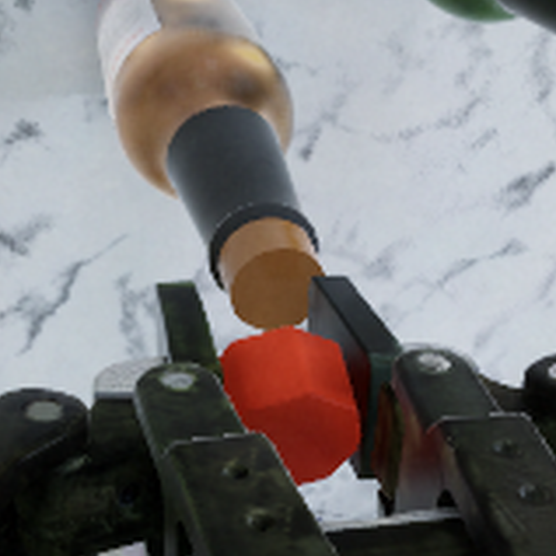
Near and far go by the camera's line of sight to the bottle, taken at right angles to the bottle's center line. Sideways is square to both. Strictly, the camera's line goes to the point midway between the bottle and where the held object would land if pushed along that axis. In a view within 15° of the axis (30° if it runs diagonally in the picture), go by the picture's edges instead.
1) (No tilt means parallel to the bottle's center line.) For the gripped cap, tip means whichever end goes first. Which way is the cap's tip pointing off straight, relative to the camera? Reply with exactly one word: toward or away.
toward

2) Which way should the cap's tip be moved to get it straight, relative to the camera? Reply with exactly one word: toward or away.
away

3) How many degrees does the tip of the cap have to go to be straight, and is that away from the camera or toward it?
6°, away from the camera

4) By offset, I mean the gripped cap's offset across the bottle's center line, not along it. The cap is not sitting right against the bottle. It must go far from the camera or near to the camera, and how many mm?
Far from the camera, by 9.6 mm.

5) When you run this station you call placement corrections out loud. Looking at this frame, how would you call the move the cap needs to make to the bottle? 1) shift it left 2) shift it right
2

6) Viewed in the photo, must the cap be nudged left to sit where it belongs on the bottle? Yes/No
No

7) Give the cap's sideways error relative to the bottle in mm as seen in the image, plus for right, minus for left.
-6.3 mm
